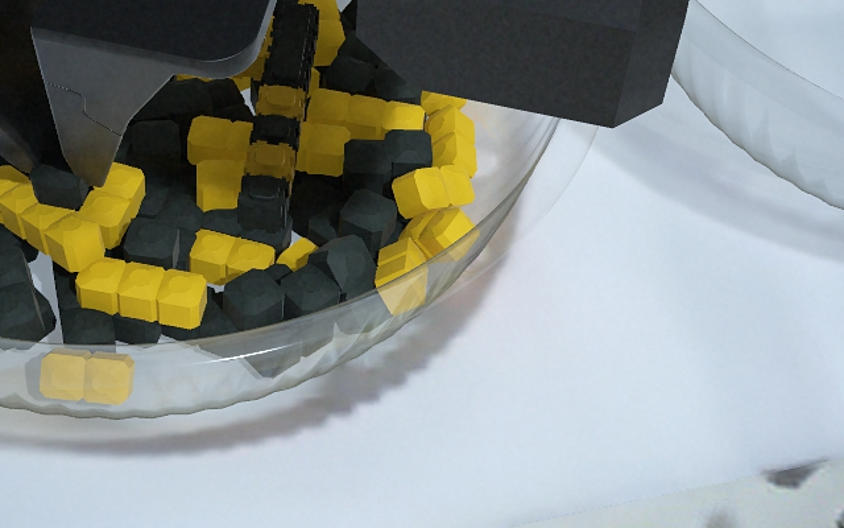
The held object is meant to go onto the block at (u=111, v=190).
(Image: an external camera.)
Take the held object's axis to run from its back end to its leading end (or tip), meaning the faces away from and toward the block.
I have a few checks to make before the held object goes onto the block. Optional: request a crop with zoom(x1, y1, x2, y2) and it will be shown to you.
zoom(0, 70, 230, 300)
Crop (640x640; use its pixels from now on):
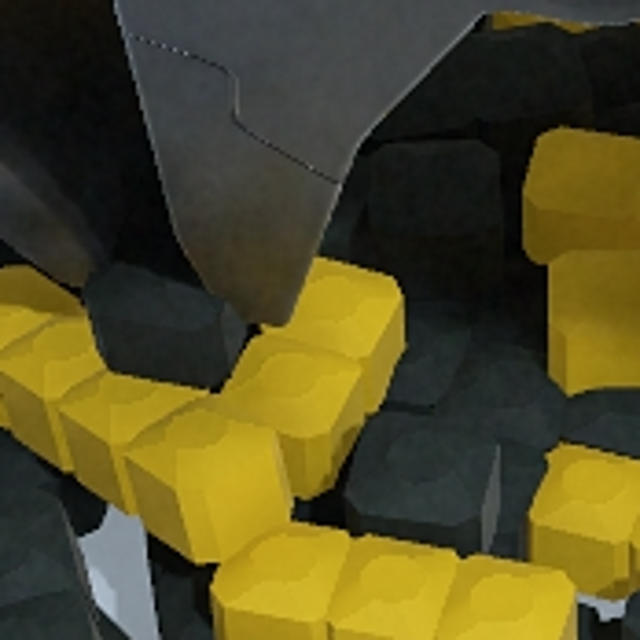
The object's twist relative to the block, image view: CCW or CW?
CCW
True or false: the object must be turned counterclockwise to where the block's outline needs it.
False
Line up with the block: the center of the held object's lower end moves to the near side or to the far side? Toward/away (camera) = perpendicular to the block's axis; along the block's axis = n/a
Near side
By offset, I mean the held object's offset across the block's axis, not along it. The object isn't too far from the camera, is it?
Yes, it is.
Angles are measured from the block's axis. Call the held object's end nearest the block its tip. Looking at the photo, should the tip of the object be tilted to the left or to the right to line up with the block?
To the left.
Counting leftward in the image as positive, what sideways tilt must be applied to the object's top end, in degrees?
-4°
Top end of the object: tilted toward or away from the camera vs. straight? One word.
toward
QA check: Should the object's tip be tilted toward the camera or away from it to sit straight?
The tip should be tilted 9° toward the camera.
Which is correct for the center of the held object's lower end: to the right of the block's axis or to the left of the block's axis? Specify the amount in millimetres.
5 mm left
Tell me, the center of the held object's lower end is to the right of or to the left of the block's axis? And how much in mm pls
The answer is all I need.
5 mm left
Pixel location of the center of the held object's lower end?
(211, 227)
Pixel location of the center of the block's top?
(310, 335)
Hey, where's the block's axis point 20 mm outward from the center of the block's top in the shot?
(295, 109)
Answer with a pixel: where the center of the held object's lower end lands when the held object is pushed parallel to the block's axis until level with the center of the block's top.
(219, 314)
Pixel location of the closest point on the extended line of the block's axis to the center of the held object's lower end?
(304, 248)
